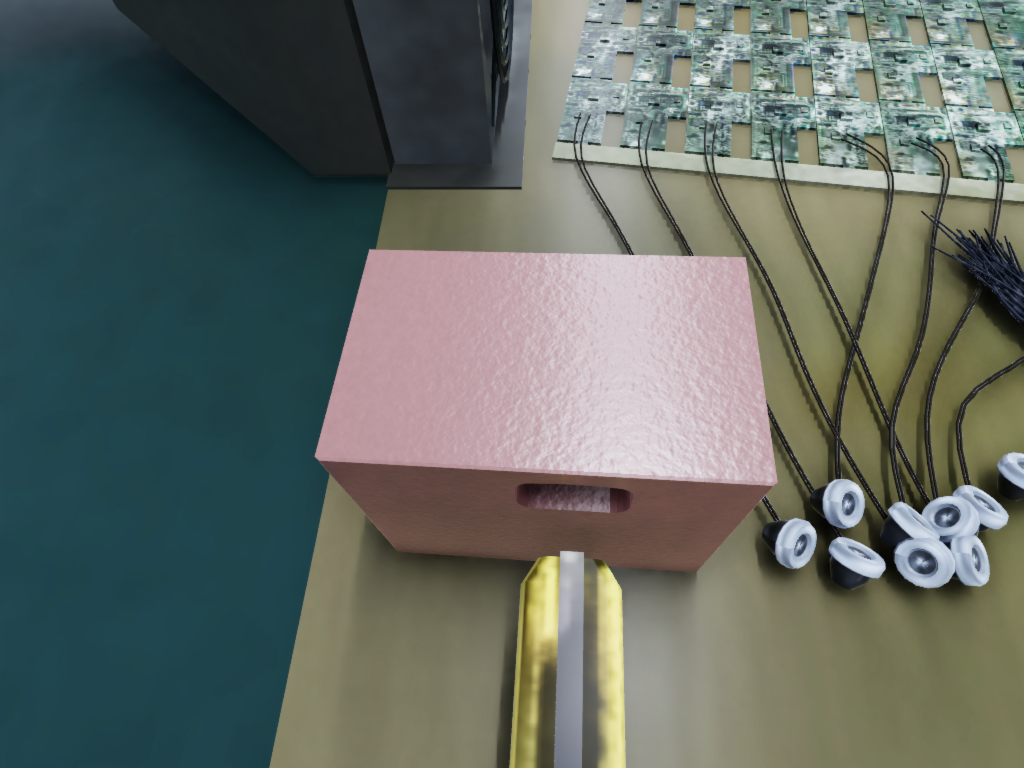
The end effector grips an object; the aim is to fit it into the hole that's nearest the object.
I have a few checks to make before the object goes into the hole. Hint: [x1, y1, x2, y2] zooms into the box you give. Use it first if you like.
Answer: [390, 298, 860, 768]
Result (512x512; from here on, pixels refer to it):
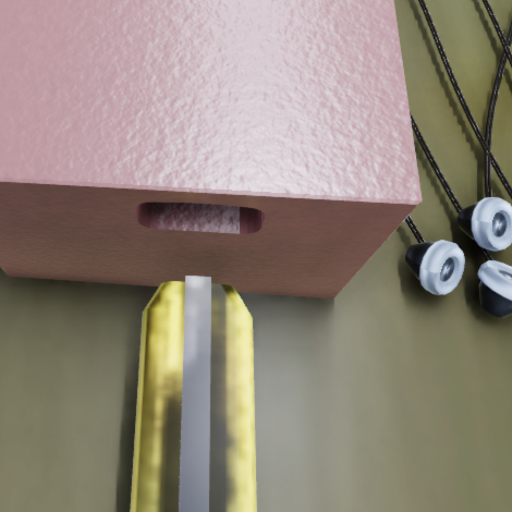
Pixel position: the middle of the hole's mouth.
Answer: x=199, y=218
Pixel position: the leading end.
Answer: x=197, y=285
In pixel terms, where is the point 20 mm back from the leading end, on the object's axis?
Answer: x=194, y=408
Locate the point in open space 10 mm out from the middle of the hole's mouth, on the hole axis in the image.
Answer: x=197, y=276
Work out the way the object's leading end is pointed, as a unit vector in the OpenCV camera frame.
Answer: [0.07, -0.86, 0.51]
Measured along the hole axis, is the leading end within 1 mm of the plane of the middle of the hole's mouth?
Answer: no
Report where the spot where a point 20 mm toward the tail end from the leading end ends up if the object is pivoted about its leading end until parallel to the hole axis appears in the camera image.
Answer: x=193, y=408
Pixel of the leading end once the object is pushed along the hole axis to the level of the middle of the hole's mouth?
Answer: x=199, y=236
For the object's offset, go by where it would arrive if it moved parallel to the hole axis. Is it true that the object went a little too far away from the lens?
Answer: Yes
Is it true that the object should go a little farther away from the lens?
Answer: No
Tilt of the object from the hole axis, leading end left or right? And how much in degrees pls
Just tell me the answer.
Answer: 0.8 degrees left
